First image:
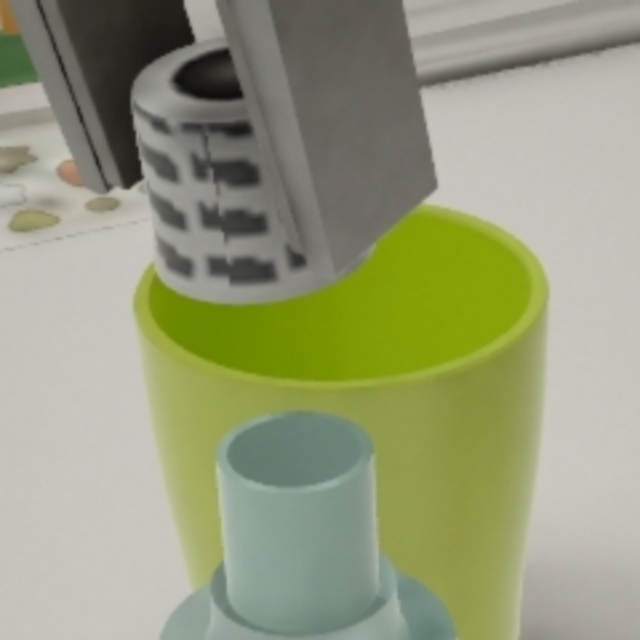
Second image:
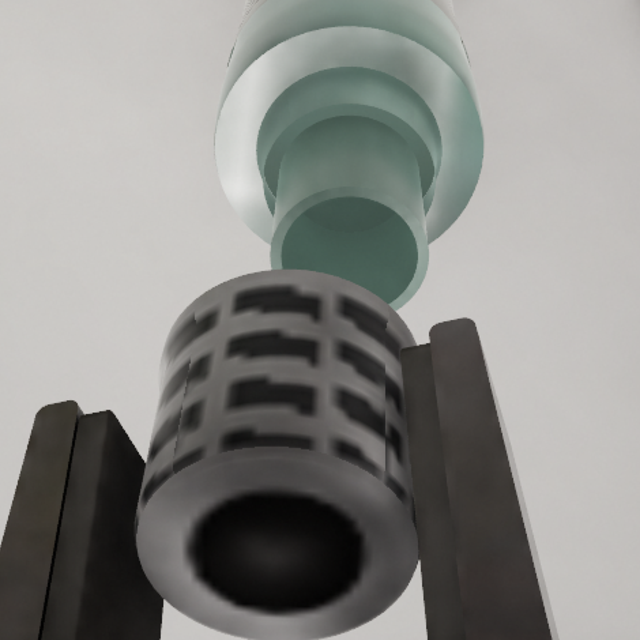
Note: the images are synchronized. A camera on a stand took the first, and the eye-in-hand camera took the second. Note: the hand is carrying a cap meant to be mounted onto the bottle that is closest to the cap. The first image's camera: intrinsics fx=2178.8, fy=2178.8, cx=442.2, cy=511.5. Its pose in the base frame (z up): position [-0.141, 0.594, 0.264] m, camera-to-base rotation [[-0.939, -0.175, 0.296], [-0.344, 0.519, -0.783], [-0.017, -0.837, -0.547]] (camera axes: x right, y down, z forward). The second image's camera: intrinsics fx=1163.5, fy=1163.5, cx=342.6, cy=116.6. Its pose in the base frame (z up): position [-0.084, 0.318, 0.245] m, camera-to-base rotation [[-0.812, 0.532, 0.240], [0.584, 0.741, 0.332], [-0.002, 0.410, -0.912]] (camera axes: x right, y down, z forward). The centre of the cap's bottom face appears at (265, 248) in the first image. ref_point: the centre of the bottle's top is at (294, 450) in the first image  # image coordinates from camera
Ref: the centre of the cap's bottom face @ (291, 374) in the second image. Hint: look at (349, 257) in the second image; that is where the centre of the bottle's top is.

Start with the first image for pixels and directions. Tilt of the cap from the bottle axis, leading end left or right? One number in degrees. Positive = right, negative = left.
5

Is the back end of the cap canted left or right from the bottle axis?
left

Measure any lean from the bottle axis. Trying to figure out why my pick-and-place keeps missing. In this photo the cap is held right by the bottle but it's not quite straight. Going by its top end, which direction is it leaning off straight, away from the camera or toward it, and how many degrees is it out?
Toward the camera, 2°

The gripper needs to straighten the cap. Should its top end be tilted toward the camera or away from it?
away

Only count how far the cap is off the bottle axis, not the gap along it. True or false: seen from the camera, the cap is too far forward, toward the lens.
False

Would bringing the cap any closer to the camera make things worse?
No

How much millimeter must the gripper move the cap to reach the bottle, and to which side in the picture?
1.9 mm to the right

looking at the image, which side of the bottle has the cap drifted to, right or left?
left

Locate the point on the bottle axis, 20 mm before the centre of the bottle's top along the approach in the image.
(285, 311)

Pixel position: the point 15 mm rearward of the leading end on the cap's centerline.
(247, 136)

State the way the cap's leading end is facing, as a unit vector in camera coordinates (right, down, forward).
[0.10, 0.81, 0.57]

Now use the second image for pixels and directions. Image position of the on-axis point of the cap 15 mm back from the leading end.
(282, 483)

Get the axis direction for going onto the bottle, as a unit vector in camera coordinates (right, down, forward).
[0.00, -0.41, 0.91]

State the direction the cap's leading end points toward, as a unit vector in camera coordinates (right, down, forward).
[0.02, -0.49, 0.87]

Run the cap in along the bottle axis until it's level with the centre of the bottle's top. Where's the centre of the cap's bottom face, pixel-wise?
(300, 249)

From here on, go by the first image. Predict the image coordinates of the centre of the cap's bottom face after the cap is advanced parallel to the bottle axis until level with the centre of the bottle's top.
(277, 427)

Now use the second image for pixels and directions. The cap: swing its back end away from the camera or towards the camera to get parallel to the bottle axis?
towards

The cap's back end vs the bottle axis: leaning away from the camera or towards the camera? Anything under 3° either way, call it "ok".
away
